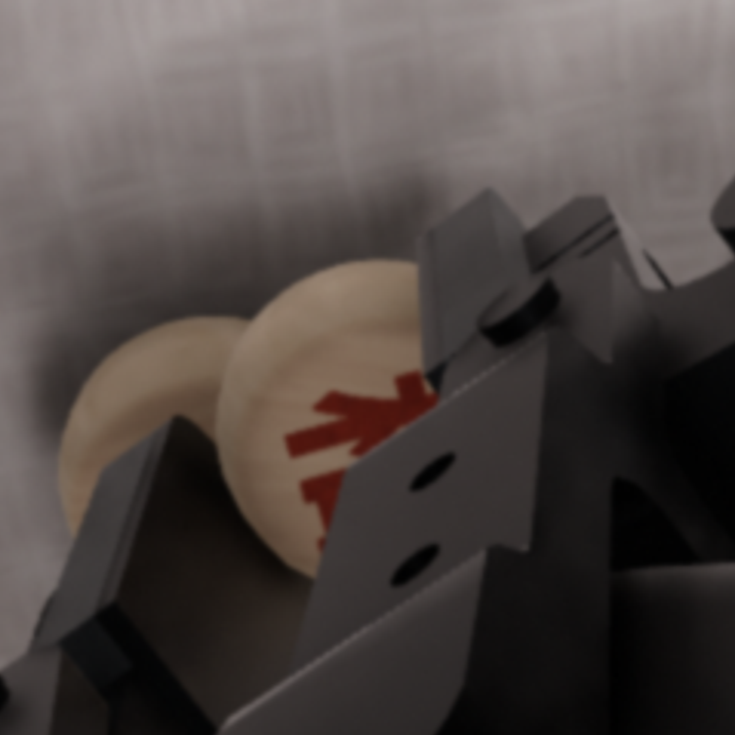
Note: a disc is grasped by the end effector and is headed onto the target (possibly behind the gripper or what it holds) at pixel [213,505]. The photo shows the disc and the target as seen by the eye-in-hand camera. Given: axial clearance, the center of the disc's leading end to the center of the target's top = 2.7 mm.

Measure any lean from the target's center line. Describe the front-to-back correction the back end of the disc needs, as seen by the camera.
Leaning away from the camera
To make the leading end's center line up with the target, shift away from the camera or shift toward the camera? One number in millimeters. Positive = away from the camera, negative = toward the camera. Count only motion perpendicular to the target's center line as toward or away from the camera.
10.3
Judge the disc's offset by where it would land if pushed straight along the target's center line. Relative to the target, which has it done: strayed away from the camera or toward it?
toward
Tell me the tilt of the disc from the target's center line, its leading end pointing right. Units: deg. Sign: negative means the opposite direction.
-1
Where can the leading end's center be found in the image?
x=370, y=389
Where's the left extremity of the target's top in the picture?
x=68, y=528
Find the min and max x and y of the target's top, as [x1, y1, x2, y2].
[68, 382, 353, 622]
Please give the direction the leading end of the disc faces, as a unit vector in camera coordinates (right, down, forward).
[-0.16, -0.30, 0.94]
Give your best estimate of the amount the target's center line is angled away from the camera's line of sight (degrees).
36°
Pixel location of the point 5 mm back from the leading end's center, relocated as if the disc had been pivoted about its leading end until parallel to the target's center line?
x=377, y=425
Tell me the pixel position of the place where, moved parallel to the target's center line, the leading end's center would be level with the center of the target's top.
x=366, y=370
